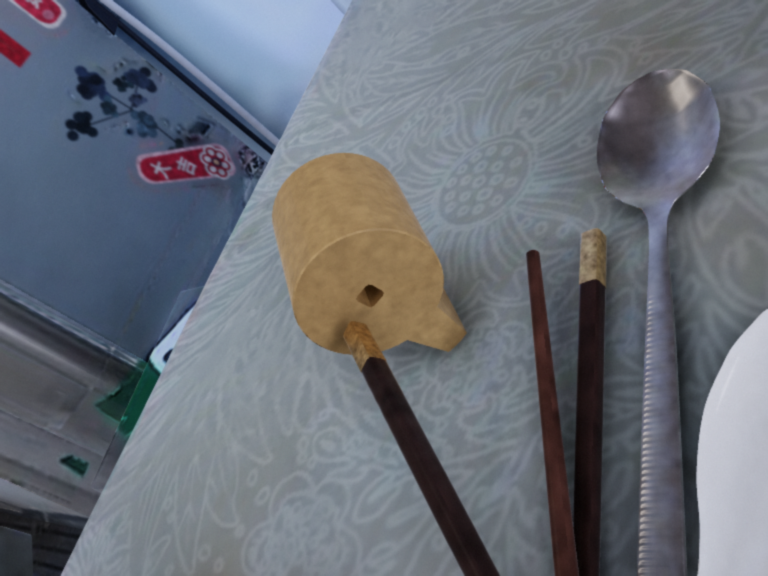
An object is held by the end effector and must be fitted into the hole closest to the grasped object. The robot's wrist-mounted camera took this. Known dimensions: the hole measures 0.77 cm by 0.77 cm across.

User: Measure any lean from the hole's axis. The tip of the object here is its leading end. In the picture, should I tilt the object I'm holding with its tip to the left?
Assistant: No

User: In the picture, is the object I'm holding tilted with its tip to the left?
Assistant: Yes

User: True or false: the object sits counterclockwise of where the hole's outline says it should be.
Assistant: True.

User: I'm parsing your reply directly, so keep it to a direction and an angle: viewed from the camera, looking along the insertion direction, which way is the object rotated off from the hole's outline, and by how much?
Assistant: counterclockwise 11.7°

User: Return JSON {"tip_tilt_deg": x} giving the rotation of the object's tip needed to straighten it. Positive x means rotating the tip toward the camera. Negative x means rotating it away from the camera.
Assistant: {"tip_tilt_deg": 3.9}

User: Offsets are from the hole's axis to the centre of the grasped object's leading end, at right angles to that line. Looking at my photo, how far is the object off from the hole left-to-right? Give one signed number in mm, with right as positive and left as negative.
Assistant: -8.8 mm

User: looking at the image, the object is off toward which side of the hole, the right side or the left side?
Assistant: the left side

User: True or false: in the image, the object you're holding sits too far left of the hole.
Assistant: True

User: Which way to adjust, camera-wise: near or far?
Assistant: Near.

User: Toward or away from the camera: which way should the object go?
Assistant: Toward the camera
